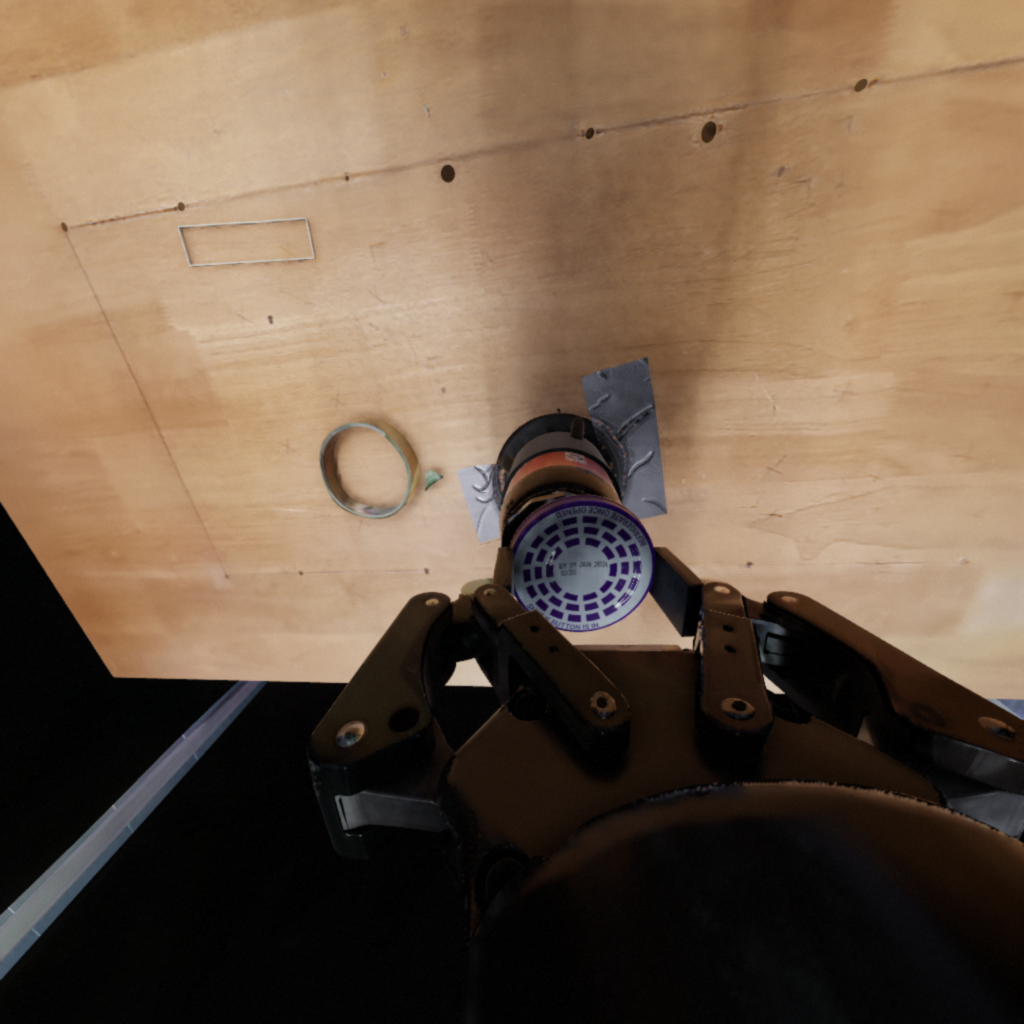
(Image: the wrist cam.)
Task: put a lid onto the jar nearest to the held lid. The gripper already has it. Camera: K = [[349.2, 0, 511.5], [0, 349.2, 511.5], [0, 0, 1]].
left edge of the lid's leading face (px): [508, 571]
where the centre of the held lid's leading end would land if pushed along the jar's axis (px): [578, 558]
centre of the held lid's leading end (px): [578, 563]
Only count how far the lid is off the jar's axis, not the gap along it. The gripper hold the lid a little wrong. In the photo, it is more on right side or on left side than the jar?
Right side
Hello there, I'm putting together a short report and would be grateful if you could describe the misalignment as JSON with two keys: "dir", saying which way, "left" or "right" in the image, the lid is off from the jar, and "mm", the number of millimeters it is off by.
{"dir": "right", "mm": 7.7}
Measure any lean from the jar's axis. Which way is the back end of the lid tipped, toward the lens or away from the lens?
Toward the lens
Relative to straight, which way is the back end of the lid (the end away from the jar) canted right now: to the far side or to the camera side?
Camera side
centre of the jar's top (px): [561, 555]
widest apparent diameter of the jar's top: 127 px
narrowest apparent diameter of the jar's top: 110 px
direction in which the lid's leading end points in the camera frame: [0.01, -0.33, 0.95]
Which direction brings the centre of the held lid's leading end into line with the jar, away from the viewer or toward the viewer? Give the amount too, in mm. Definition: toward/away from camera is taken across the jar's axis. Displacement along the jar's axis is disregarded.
toward, 2.3 mm
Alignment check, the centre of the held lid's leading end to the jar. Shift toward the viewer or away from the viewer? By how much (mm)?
toward, 2.3 mm
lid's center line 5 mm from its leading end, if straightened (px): [579, 568]
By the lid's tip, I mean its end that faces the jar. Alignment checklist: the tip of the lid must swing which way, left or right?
right
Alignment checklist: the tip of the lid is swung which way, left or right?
left
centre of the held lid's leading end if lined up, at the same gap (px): [561, 559]
